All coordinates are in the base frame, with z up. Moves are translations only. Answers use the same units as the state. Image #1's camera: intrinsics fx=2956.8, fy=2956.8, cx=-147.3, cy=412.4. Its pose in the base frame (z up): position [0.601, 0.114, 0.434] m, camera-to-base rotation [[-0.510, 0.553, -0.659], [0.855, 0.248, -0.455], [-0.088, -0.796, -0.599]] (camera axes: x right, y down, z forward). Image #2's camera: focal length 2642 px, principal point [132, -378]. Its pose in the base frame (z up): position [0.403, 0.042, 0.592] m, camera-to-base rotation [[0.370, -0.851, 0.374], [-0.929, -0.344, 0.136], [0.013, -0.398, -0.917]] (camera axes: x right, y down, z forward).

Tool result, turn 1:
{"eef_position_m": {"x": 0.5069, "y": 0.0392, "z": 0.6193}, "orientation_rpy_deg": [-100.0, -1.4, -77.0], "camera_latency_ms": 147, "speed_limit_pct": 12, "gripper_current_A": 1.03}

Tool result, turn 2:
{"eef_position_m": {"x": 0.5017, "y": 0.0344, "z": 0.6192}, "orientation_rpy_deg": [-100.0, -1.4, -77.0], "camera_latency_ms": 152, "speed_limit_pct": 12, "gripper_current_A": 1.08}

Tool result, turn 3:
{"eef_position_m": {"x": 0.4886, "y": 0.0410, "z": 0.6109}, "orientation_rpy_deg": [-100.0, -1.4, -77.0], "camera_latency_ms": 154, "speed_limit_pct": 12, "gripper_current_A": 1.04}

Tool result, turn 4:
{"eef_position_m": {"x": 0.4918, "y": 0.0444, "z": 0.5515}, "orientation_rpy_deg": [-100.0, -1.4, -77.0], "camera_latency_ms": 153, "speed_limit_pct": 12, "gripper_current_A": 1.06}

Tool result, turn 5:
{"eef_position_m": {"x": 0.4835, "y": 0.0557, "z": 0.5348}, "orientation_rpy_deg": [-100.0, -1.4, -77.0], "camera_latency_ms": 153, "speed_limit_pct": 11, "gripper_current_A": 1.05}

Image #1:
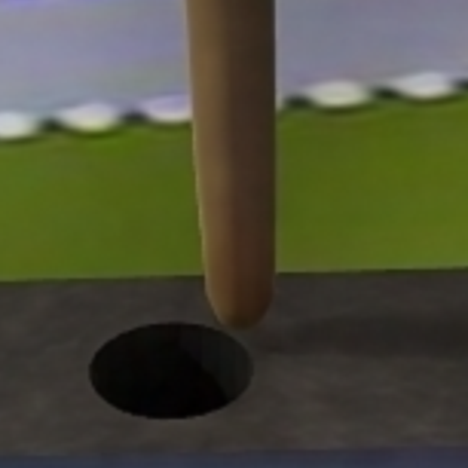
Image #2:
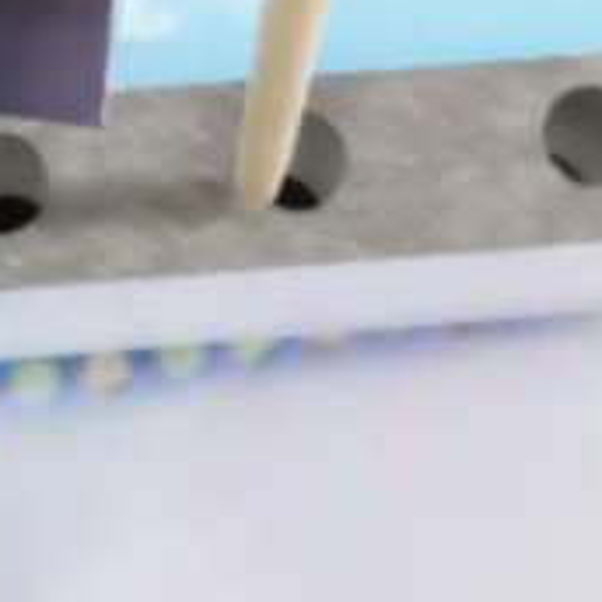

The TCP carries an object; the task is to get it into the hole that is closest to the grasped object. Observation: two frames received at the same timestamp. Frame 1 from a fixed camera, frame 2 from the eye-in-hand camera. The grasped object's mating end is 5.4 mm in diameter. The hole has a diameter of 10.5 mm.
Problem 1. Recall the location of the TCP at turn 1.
{"x": 0.5069, "y": 0.0392, "z": 0.6193}
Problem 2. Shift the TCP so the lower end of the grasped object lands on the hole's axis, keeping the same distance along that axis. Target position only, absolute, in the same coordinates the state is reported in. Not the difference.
{"x": 0.4886, "y": 0.0530, "z": 0.5348}
